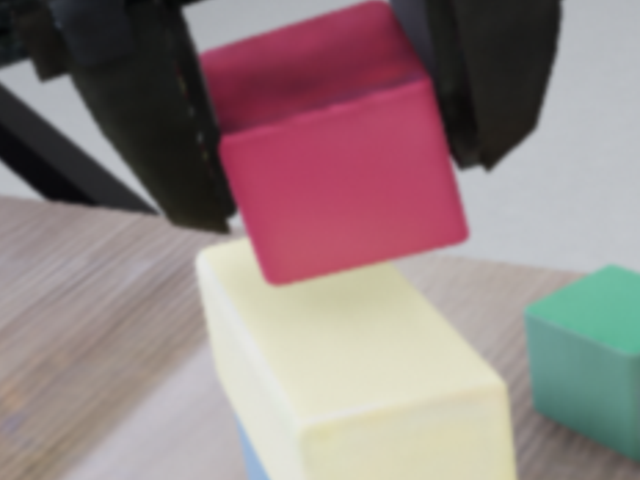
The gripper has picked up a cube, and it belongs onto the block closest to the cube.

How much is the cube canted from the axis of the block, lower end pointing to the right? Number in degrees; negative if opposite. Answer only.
6.3
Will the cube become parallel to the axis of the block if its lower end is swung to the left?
Yes
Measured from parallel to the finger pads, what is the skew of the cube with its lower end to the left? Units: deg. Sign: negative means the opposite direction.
-0.2
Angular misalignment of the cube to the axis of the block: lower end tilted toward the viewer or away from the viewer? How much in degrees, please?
Away, 9.9°
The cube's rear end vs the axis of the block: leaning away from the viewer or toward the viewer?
Toward
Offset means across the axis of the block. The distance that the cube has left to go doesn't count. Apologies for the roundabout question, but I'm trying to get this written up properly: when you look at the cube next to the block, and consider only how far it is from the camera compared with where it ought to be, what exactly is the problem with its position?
It's too far from the camera
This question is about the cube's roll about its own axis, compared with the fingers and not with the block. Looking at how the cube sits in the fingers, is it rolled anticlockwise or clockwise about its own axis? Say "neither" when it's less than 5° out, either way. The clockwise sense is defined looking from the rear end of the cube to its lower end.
neither
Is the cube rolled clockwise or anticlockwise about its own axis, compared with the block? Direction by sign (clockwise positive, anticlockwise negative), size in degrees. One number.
12.1
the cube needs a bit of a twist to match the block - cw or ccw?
ccw
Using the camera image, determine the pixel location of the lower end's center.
[349, 215]
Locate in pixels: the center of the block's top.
[325, 302]
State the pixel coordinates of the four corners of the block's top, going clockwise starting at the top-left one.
[194, 247], [347, 210], [505, 376], [296, 424]
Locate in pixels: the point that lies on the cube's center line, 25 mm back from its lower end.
[311, 86]
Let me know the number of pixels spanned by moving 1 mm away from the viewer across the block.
3.1
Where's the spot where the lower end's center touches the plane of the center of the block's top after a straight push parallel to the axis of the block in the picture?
[357, 273]
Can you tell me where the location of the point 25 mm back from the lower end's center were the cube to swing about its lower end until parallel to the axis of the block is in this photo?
[328, 71]
